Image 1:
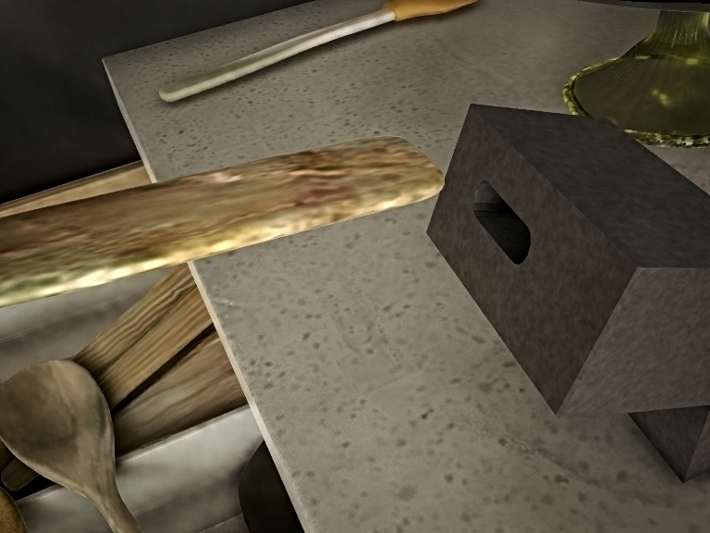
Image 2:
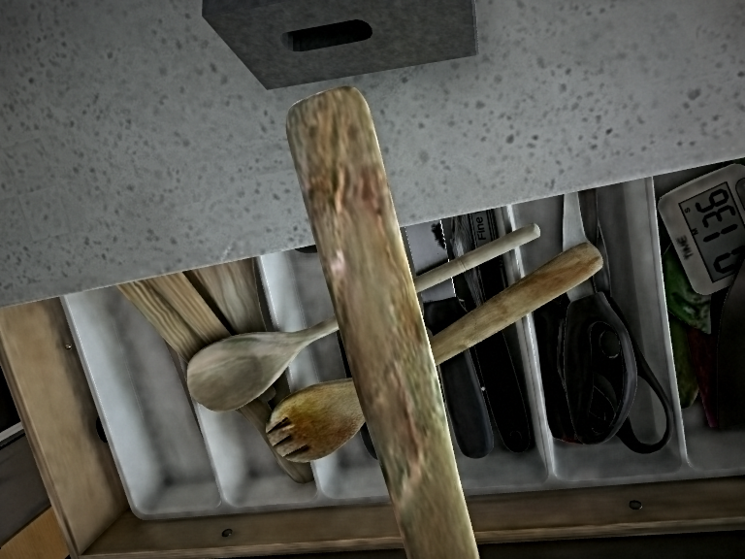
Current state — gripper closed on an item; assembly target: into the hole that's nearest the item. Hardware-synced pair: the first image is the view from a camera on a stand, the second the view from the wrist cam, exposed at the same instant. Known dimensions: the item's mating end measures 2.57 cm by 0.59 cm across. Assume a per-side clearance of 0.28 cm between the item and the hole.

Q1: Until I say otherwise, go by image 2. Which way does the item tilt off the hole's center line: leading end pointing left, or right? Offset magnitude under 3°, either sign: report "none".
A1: left
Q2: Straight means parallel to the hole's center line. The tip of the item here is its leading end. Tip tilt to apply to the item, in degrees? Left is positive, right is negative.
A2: -14°
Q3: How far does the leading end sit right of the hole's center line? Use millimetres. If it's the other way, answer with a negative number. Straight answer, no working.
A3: -2.4
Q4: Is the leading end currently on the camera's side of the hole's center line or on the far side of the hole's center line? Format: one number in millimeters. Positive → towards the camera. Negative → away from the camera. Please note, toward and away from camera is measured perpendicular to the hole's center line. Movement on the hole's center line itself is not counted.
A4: 19.1
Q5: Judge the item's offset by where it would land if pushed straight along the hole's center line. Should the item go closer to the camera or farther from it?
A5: Farther
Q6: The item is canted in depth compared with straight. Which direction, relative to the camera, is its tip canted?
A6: Toward the camera
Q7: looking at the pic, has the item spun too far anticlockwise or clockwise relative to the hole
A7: clockwise
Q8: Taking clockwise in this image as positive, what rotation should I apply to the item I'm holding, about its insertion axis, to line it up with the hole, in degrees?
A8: -2°
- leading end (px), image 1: (426, 160)
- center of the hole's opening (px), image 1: (500, 221)
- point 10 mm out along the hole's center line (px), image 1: (469, 220)
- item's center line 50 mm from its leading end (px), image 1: (232, 208)
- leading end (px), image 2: (319, 92)
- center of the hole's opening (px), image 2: (326, 36)
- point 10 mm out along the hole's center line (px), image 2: (326, 63)
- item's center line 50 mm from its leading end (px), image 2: (365, 259)
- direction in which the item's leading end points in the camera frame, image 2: [-0.26, -0.96, 0.01]
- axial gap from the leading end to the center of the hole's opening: 30.9 mm
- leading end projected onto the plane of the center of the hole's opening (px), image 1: (531, 167)
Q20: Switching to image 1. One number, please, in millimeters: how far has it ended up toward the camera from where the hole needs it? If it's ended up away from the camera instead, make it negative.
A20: +12.4 mm
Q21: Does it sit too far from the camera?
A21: No.
